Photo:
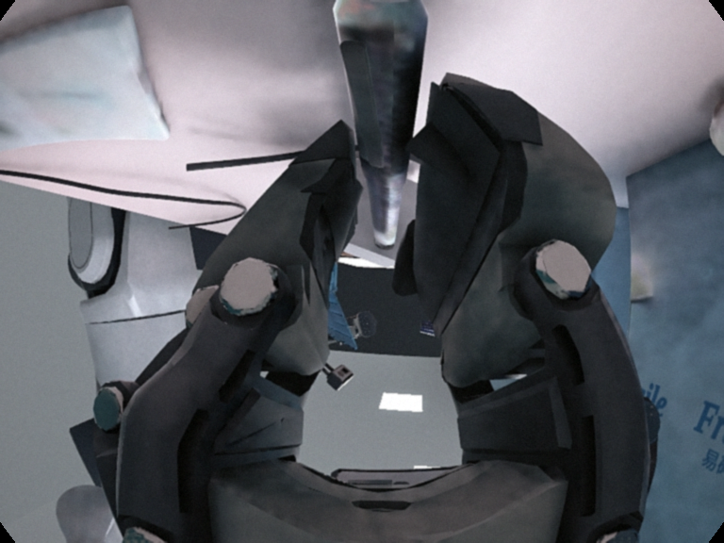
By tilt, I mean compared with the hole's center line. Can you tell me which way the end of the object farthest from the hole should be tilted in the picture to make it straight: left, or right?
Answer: Right
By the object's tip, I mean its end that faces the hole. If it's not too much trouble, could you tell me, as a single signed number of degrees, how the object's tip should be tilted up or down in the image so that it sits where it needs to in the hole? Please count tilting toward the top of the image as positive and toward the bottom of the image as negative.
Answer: +6°
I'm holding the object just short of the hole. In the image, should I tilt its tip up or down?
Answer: Up
